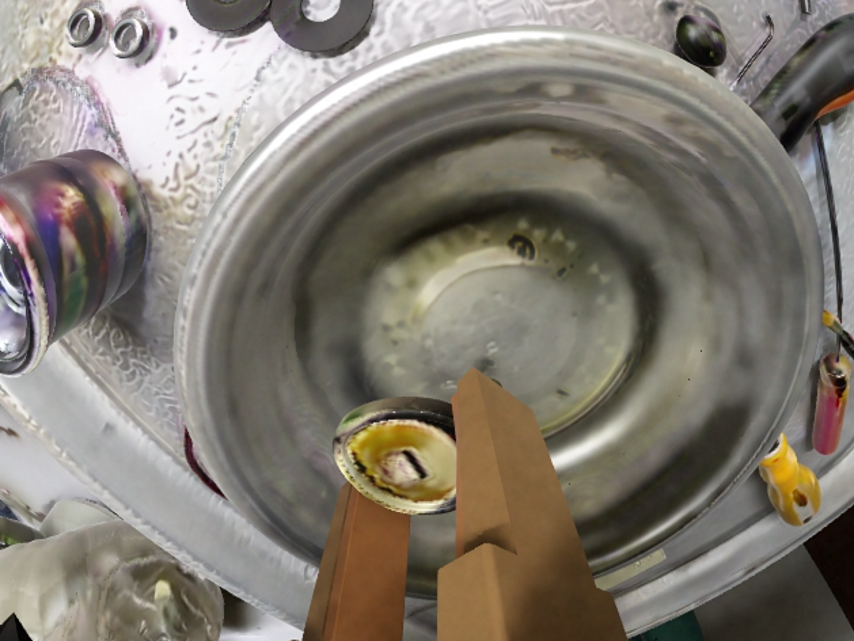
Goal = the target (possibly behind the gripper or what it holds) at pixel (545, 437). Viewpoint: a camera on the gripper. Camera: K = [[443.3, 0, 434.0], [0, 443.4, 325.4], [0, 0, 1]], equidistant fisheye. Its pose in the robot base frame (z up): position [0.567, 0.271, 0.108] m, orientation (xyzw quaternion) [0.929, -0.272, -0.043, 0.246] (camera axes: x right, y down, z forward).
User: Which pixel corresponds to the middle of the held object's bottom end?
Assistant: (412, 452)

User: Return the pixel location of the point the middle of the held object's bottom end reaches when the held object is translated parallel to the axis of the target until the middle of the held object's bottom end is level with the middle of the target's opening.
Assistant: (411, 436)

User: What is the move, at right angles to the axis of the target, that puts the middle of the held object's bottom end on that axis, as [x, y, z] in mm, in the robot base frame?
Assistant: [20.9, -15.4, 0.0]

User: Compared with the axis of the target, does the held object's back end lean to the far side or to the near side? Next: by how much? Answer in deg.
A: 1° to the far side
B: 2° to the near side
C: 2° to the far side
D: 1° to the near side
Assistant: B

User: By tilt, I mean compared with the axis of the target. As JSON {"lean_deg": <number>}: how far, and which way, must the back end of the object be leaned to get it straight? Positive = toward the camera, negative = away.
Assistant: {"lean_deg": -2}

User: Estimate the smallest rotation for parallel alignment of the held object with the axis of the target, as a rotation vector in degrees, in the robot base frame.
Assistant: [3, 3, 0]

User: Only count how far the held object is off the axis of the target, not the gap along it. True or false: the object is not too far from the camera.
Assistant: True

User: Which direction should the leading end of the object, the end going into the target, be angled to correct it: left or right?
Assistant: left

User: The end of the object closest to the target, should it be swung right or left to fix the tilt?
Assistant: It should be swung left.

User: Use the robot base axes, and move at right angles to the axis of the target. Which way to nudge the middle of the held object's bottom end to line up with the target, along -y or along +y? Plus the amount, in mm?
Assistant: -y, 15.4 mm

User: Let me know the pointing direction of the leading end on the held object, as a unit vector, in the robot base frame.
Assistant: [0.05, -0.05, -1.00]

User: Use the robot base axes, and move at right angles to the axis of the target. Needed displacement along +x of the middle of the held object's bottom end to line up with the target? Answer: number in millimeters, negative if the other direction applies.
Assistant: 20.9
